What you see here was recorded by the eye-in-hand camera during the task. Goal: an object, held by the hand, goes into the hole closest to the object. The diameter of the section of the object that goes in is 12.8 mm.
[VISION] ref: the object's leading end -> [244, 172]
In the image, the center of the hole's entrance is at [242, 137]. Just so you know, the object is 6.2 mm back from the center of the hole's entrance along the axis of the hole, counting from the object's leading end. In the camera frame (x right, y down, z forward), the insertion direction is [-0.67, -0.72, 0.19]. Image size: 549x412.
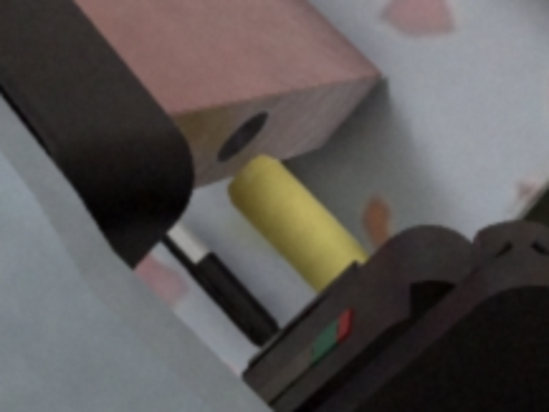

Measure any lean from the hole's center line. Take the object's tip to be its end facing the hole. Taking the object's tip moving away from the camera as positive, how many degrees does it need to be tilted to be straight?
5°

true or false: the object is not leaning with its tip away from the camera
true

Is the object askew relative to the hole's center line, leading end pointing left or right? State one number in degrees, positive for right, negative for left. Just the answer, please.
0
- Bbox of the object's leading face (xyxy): [224, 152, 265, 192]
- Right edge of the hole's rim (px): [267, 112]
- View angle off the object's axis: 81 degrees
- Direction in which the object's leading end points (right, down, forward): [-0.68, -0.72, 0.11]
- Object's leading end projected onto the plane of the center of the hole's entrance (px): [223, 150]
